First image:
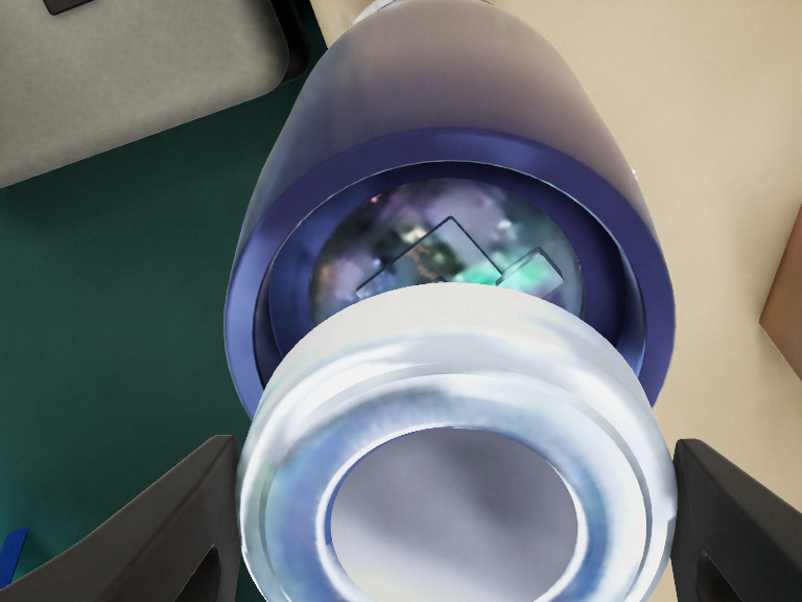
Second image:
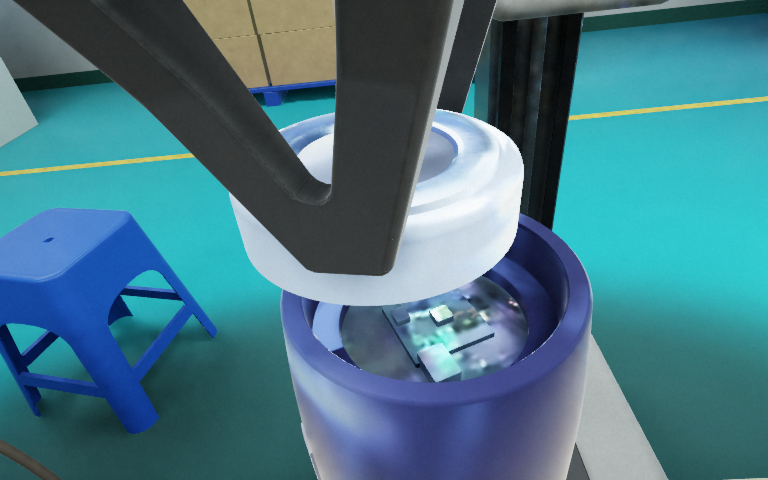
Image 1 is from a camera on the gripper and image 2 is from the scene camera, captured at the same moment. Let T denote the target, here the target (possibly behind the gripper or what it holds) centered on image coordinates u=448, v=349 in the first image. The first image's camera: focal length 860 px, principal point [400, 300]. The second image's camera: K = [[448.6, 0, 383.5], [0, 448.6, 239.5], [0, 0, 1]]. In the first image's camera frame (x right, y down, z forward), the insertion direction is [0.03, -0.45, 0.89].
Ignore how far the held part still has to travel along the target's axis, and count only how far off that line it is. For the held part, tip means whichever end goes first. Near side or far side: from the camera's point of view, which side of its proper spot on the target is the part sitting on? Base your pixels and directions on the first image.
Far side
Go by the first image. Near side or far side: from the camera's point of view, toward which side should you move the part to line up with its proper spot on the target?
Near side
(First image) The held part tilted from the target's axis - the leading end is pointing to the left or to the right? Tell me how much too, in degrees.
1° right
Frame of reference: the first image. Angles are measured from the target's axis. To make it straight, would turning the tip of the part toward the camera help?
Yes
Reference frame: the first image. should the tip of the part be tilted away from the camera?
no
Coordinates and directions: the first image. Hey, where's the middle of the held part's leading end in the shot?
[452, 467]
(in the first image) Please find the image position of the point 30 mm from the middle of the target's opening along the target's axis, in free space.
[453, 466]
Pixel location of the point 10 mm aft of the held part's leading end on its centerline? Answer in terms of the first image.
[452, 510]
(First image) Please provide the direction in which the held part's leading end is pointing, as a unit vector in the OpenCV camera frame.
[0.04, -0.42, 0.90]
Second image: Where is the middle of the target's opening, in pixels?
[429, 272]
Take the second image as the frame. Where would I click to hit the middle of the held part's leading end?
[379, 213]
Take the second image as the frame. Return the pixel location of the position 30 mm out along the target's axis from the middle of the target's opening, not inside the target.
[424, 158]
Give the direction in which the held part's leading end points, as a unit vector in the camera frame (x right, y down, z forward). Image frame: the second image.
[0.07, 0.82, 0.58]
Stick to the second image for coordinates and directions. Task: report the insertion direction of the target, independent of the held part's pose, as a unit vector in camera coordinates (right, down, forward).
[0.10, 0.81, 0.58]
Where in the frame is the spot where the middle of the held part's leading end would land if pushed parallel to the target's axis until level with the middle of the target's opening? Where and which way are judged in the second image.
[386, 268]
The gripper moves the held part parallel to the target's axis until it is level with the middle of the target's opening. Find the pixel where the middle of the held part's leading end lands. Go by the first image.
[449, 406]
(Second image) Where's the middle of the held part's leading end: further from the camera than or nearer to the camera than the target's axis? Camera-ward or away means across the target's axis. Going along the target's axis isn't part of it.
further
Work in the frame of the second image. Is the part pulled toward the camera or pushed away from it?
pushed
